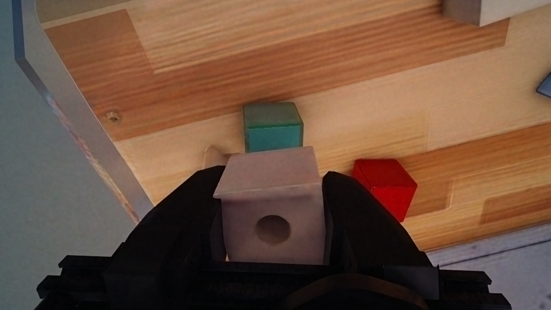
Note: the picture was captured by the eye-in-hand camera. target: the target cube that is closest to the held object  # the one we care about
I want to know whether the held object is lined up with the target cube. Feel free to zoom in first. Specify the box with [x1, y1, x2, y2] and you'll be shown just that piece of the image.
[120, 80, 350, 310]
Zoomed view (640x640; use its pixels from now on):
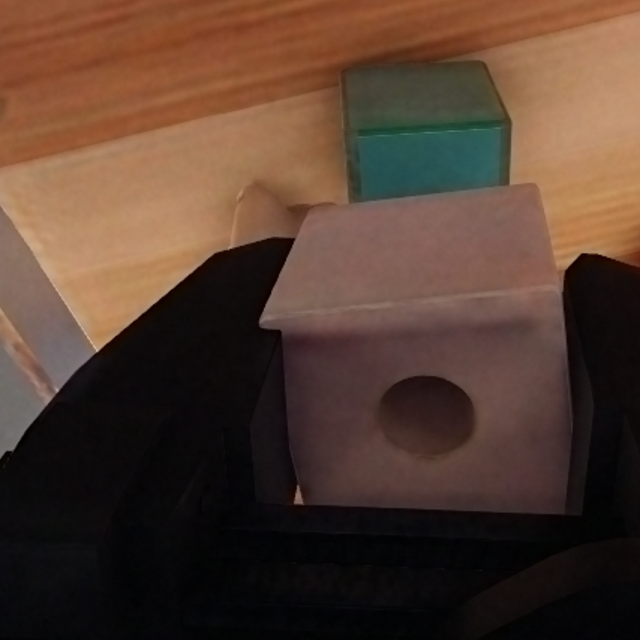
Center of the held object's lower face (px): (436, 291)
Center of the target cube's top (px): (430, 200)
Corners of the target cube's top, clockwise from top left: (344, 132), (513, 121), (507, 260), (355, 272)
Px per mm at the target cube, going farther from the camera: 4.7
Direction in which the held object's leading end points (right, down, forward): [0.04, -0.40, 0.92]
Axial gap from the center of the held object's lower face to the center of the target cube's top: 38 mm
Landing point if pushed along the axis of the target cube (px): (409, 155)
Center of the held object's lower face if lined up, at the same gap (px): (462, 342)

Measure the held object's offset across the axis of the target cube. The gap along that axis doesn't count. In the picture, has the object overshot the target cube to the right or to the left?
It has overshot to the left.

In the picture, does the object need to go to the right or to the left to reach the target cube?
It needs to go to the right.

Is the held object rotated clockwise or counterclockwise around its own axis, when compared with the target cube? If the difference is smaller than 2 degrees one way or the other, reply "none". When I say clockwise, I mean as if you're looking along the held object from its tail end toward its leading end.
Counterclockwise

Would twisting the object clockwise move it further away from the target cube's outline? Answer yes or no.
No

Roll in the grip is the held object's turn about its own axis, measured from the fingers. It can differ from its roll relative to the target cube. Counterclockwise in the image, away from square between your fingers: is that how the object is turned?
Yes

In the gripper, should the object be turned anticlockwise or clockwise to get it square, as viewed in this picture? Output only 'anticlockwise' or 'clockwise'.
clockwise

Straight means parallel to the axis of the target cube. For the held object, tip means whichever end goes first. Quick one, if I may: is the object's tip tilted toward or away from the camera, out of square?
Away

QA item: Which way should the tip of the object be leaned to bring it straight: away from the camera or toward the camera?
The tip should be leaned 11° toward the camera.

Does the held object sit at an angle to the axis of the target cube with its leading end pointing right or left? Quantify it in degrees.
Right, 7 degrees

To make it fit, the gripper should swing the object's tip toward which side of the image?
Left

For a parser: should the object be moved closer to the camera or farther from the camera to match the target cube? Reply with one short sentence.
It should be moved farther from the camera.

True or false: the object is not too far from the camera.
True

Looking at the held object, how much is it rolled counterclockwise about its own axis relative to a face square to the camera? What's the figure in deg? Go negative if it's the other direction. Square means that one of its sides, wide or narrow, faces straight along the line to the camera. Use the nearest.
11
